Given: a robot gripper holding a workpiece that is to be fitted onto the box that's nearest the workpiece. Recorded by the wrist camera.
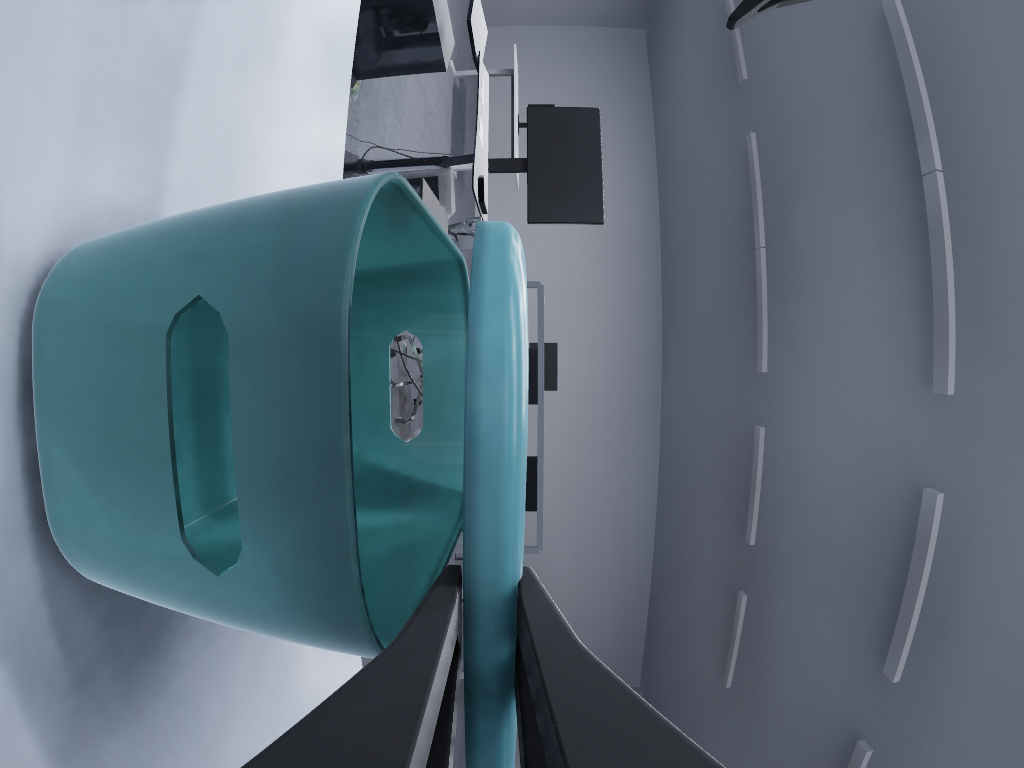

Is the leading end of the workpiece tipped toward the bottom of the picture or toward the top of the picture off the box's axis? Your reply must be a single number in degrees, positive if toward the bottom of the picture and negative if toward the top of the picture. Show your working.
Leading end at (478,476)
10 mm back along its center line: (501,477)
If it were straight, that would be at (501,477)
The difference has a component of 0.3 px toward the bottom of the picture
At about 2.36 px/mm, that's 0.3 / 2.36 = 0.1 mm
Its back end leans asin(0.1 / 10) = 1° that way, so its leading end points toward the top of the picture
Answer: -1
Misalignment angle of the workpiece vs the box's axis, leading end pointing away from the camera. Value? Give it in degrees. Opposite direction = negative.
-5
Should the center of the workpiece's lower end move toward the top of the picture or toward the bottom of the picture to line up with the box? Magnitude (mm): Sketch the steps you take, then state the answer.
Leading end at (478,476), box at (441,403)
Gap along the axis ≈ 20.5 mm
Pushed straight on, it lands at (430,475)
Its miss has a component of 72.8 px toward the bottom of the picture
Scale that way ≈ 2.23 px/mm
Offset = 72.8 / 2.23 = 32.6 mm
Answer: Up, 32.6 mm
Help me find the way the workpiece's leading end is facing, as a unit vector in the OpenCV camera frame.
[-1.00, -0.02, -0.04]
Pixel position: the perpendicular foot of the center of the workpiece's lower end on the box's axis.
(484,403)
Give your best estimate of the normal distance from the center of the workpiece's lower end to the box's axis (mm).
40.1 mm
